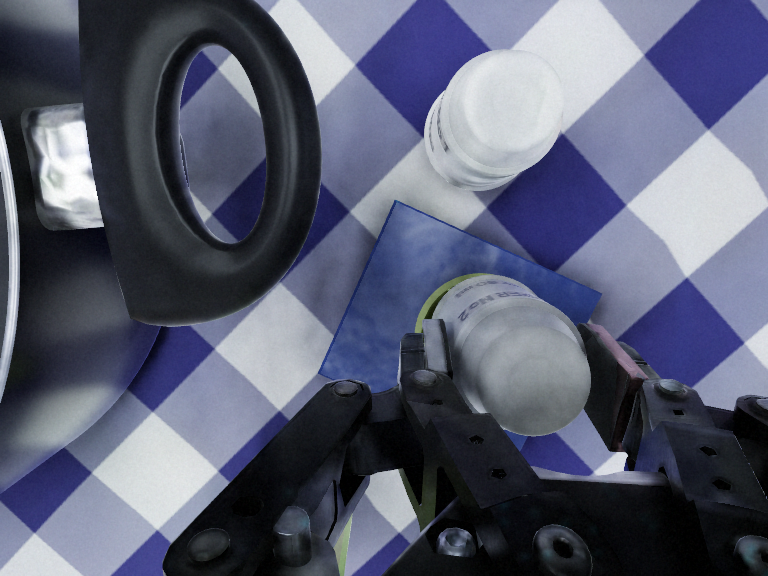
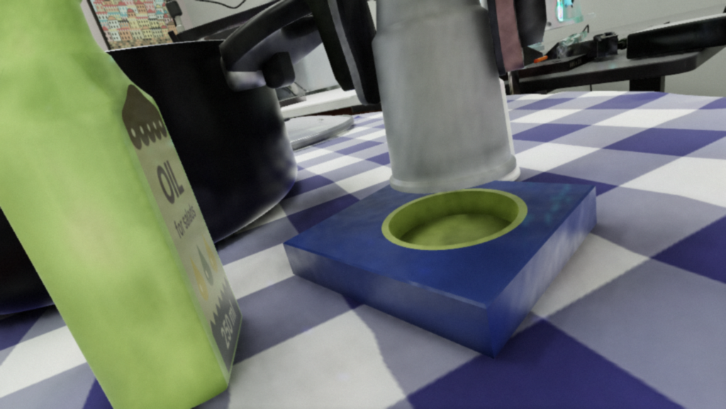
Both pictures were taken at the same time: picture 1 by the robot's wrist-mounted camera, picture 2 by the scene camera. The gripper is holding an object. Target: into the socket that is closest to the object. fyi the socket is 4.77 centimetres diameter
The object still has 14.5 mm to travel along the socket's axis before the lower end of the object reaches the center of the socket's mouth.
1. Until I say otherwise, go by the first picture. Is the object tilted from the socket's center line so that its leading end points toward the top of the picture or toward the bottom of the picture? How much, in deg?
Down, 3°
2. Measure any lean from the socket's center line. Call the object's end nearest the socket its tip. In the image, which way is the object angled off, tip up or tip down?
Tip down
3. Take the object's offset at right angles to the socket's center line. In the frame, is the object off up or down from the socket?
up
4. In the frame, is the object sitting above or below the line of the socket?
Above
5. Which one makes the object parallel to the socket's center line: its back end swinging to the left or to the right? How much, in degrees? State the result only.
0°
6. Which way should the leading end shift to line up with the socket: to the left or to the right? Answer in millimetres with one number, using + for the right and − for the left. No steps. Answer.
-1.5
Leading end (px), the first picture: (489, 334)
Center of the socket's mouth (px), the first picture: (479, 337)
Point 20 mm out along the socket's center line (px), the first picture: (487, 350)
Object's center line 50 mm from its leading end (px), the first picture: (518, 364)
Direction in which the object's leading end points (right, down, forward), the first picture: [0.03, -0.09, 1.00]
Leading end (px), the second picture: (450, 173)
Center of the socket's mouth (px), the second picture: (450, 214)
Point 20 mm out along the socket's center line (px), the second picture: (441, 164)
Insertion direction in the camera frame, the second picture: [0.23, 0.91, 0.33]
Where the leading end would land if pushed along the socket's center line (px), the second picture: (456, 209)
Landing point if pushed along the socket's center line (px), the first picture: (483, 325)
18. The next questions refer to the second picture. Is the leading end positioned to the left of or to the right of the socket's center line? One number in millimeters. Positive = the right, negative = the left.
2.5
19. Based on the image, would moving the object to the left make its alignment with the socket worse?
No
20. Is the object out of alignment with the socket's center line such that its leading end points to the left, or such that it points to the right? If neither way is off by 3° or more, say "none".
none
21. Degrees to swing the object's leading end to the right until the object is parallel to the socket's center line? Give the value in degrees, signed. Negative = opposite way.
1
